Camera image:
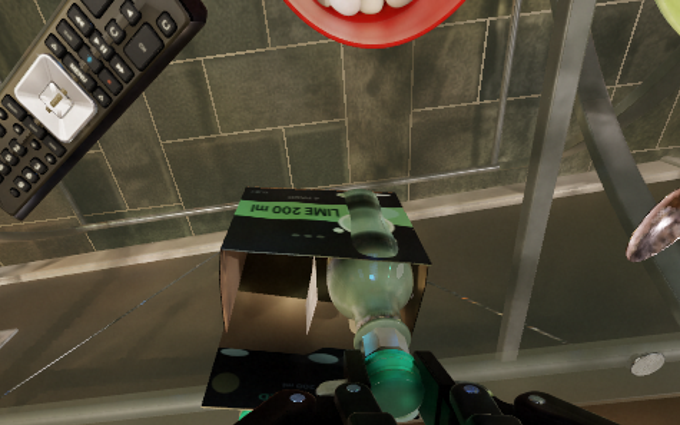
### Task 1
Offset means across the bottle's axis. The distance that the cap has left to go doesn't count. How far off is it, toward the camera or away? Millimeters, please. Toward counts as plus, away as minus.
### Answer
-2 mm

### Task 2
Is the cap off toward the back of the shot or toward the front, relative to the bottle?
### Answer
Toward the back

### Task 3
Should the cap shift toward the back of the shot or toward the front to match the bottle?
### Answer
Toward the front
